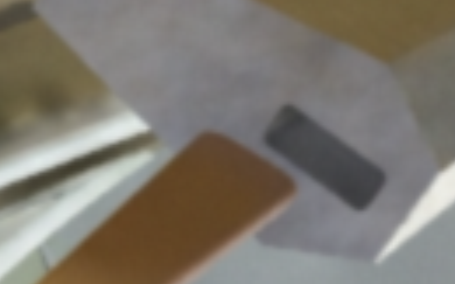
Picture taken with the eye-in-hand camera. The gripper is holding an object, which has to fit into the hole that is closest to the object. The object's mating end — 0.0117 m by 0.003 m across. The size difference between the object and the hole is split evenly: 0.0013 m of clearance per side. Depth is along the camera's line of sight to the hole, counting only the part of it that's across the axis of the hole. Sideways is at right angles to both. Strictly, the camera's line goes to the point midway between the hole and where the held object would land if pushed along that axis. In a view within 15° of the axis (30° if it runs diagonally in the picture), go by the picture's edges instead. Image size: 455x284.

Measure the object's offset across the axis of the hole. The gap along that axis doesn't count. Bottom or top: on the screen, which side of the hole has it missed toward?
top
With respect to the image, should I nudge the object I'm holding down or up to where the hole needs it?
down
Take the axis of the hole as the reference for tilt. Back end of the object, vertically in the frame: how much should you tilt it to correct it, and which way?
4°, up
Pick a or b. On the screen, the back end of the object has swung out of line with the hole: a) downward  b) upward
a
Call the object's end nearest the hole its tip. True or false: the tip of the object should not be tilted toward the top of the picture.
True
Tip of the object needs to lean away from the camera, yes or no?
No
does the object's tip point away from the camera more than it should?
yes
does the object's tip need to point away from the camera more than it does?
no
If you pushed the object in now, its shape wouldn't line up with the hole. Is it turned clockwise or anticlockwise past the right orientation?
It's turned anticlockwise past it.
